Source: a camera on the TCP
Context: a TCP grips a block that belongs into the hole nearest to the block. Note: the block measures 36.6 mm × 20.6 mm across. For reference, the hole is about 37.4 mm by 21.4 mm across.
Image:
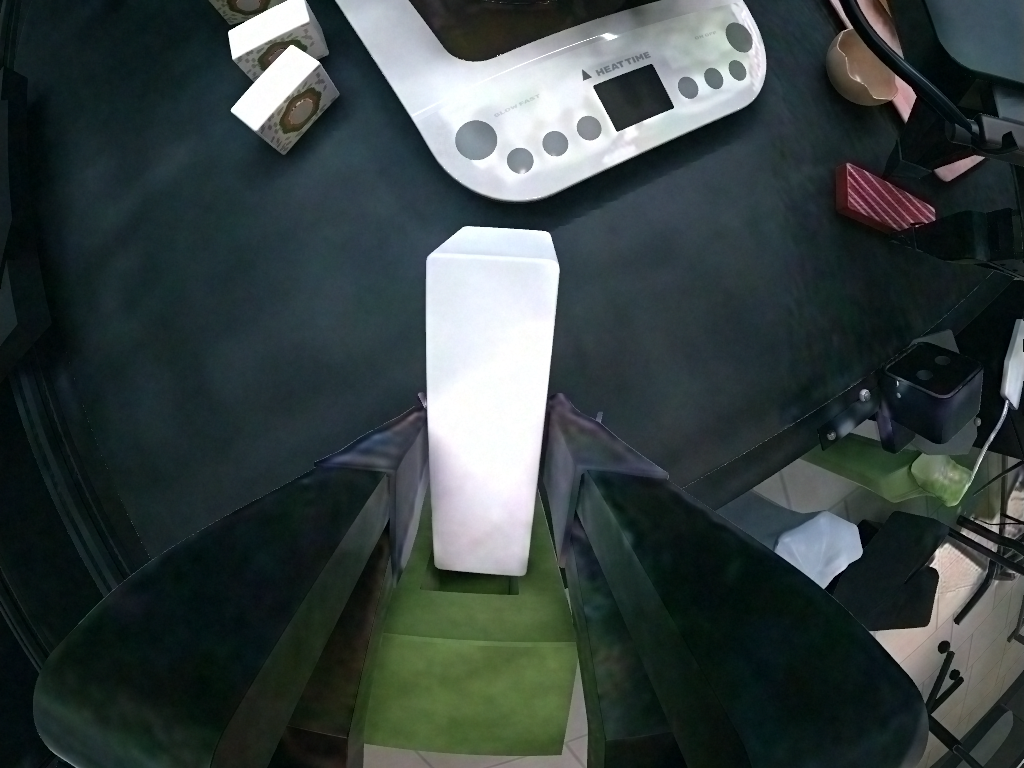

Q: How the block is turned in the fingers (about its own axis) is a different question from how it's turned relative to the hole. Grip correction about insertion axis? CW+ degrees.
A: -3.6°
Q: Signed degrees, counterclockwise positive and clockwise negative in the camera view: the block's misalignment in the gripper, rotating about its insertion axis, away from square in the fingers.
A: -3.6°
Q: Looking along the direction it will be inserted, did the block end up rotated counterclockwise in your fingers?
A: No
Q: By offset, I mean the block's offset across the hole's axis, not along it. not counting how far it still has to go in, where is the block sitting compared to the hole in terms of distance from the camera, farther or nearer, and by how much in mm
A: farther, 3.4 mm
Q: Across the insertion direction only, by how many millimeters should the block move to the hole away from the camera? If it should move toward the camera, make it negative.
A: -3.4 mm
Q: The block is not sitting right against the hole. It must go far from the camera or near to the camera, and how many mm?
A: Near to the camera, by 3.4 mm.
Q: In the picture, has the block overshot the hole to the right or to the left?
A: It has overshot to the right.
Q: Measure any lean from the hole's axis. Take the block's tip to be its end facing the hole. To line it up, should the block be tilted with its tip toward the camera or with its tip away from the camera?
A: Tilt it 20.1° with its tip toward the camera.
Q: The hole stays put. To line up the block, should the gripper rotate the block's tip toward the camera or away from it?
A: Rotate the tip 20.1° toward the camera.
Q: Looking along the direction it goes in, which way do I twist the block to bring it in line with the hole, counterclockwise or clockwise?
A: Twist it 3.0° counterclockwise.
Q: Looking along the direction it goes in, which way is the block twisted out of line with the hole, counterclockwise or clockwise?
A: It's twisted 3.0° clockwise out of line.
